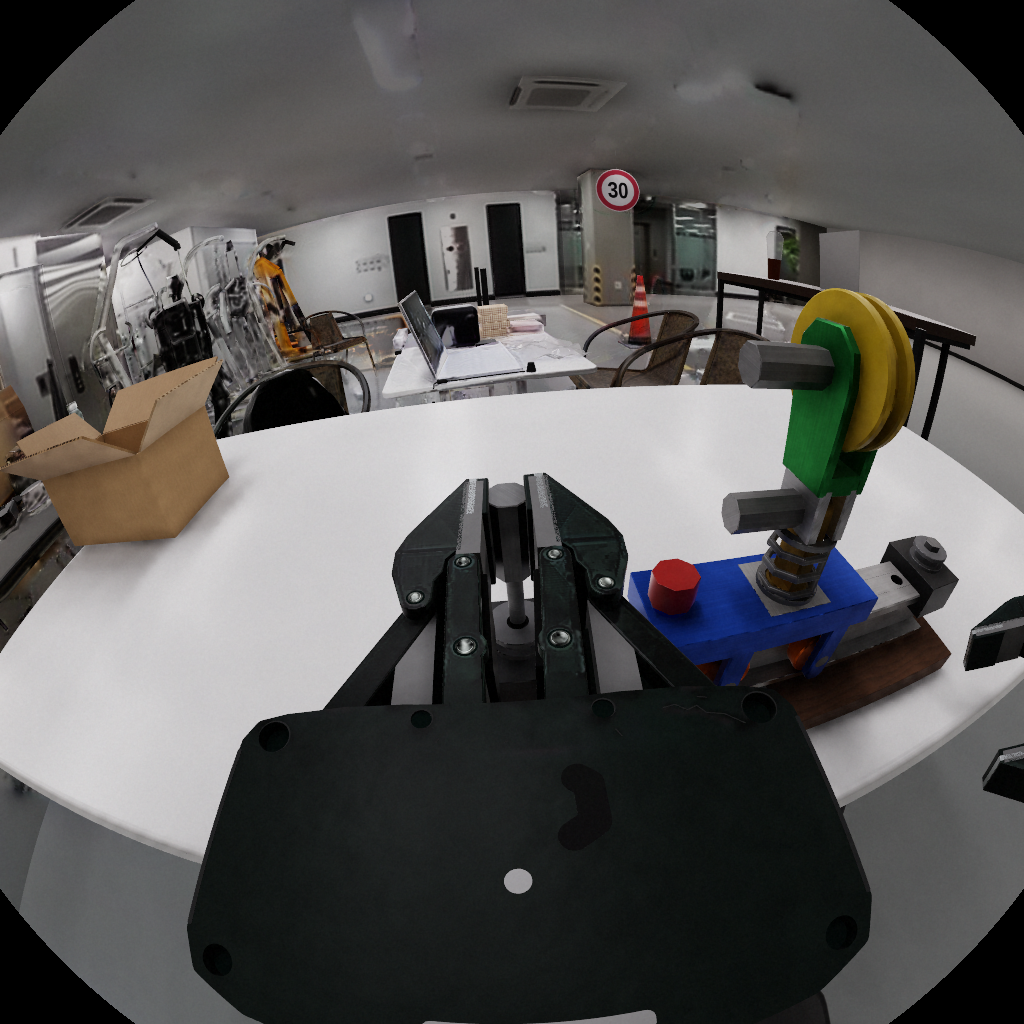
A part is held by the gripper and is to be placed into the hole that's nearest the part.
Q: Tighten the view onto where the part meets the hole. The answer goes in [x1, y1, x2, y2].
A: [480, 560, 580, 660]
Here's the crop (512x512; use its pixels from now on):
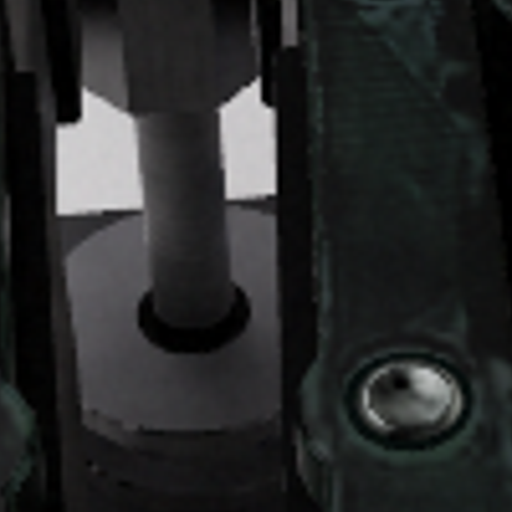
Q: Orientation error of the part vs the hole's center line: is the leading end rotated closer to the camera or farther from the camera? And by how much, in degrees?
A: 0°
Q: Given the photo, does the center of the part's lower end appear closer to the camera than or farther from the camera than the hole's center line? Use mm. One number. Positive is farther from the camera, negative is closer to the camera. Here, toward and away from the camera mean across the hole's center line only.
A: -0.5
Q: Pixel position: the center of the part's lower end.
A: (193, 307)
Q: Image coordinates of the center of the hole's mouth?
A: (193, 312)
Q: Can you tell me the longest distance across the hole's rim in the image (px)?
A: 97
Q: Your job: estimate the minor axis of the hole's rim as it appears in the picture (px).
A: 70
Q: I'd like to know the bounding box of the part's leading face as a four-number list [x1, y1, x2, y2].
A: [153, 278, 234, 337]
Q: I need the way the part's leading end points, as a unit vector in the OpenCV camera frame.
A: [0.07, 0.83, 0.55]
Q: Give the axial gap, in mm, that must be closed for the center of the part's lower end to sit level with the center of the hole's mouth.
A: 1.0 mm
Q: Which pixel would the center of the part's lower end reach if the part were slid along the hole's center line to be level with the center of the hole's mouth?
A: (194, 317)
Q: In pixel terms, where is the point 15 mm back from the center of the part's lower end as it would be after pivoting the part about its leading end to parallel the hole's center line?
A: (180, 163)
